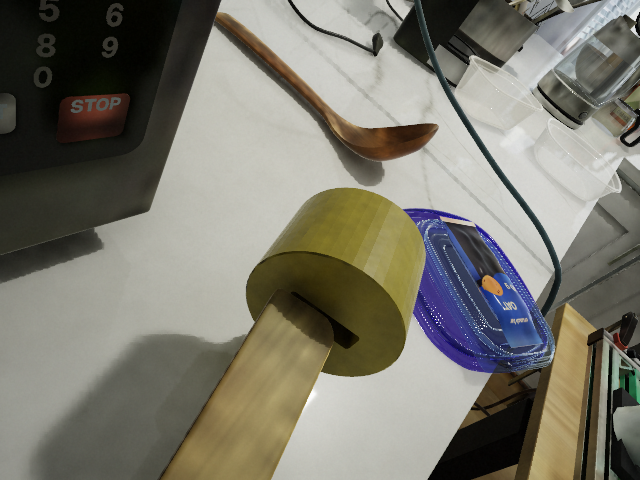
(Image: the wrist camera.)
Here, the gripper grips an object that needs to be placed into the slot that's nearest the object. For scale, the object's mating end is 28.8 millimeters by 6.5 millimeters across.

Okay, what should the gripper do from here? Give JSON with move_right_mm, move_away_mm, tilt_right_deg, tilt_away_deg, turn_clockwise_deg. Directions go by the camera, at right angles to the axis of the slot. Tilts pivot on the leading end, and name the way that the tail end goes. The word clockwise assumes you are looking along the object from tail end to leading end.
{"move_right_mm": 6.2, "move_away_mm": 6.0, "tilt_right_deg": 1, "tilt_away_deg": 3, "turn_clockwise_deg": -1}
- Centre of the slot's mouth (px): [320, 320]
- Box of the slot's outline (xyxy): [281, 289, 361, 350]
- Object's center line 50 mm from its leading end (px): [245, 420]
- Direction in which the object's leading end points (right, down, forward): [0.34, -0.51, 0.79]
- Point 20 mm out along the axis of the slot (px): [301, 359]
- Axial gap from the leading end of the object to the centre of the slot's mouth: 0.3 cm
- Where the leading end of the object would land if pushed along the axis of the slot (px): [311, 304]
